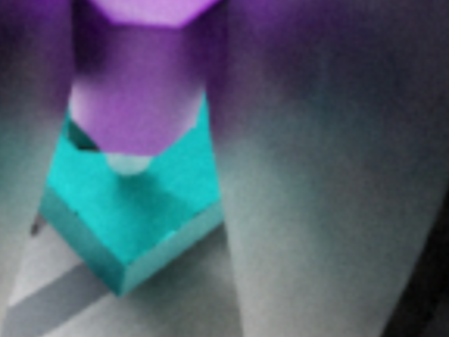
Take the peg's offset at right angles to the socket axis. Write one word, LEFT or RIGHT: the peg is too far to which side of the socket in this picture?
RIGHT
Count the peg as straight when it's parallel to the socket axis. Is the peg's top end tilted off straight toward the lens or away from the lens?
Toward the lens, 12 degrees.
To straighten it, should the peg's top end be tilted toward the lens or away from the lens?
Away from the lens, 12 degrees.
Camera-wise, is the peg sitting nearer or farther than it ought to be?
nearer
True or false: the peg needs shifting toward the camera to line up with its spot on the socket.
False
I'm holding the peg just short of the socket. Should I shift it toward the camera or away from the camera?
I should shift it away from the camera.
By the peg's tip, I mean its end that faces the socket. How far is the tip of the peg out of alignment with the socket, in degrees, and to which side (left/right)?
2 degrees, right
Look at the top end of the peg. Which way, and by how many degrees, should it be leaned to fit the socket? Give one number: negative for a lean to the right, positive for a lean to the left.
-2°
